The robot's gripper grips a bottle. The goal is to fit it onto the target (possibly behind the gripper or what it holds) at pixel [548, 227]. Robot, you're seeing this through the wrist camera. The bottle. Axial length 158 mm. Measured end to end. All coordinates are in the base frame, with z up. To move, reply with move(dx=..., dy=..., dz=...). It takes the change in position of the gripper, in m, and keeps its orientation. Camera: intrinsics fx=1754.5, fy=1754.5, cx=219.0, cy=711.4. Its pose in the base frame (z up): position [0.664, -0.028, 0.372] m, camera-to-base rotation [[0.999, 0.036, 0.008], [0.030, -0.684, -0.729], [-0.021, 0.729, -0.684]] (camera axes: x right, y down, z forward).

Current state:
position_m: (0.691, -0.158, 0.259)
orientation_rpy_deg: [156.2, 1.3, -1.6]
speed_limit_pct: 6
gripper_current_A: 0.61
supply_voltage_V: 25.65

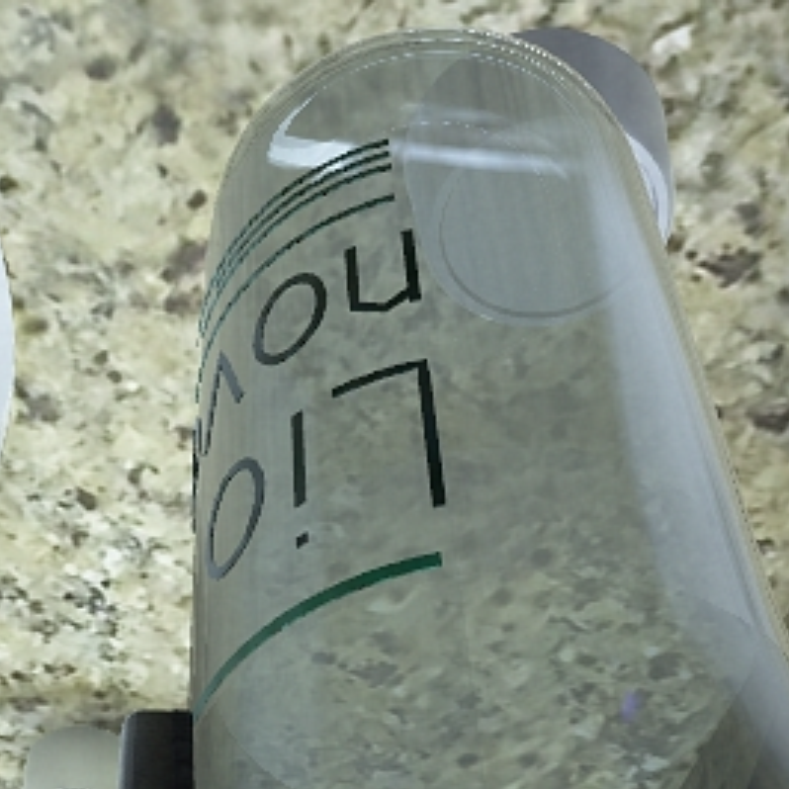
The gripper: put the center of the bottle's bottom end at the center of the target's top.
move(dx=0.017, dy=-0.003, dz=-0.004)
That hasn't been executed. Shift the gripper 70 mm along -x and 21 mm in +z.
move(dx=-0.070, dy=0.000, dz=0.021)
